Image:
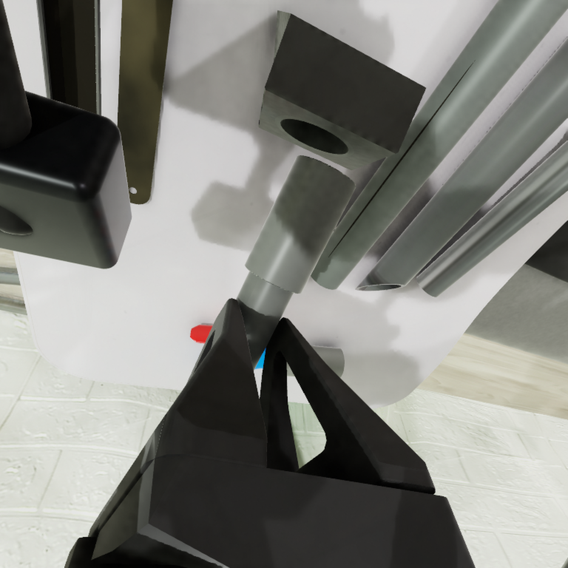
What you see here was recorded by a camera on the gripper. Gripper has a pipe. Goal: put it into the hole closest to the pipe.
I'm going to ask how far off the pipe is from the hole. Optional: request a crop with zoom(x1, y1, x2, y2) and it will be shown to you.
zoom(190, 60, 500, 370)
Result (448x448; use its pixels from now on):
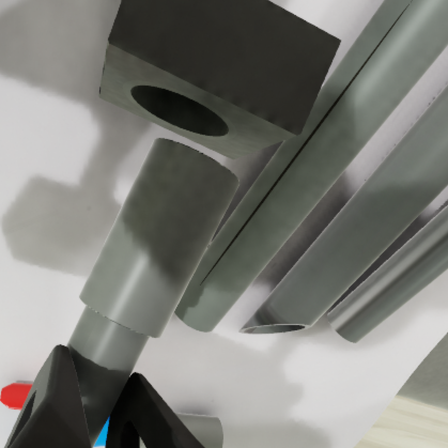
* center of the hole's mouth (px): [179, 112]
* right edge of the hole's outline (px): [227, 133]
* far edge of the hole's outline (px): [175, 126]
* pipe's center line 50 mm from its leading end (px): [117, 322]
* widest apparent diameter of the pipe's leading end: 96 px
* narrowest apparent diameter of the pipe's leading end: 21 px
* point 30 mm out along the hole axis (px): [141, 210]
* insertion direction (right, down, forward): [0.37, -0.91, -0.16]
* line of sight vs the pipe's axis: 78.5°
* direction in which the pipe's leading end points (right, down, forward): [0.45, -0.88, -0.15]
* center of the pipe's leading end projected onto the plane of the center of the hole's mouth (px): [215, 115]
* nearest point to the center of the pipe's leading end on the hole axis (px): [162, 156]
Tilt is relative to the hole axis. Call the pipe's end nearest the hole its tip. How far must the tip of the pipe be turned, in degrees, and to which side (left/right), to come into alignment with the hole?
4.7 degrees, left
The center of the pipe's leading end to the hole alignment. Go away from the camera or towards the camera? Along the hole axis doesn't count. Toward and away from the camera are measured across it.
away
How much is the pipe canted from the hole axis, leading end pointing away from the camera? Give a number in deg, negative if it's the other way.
0.2
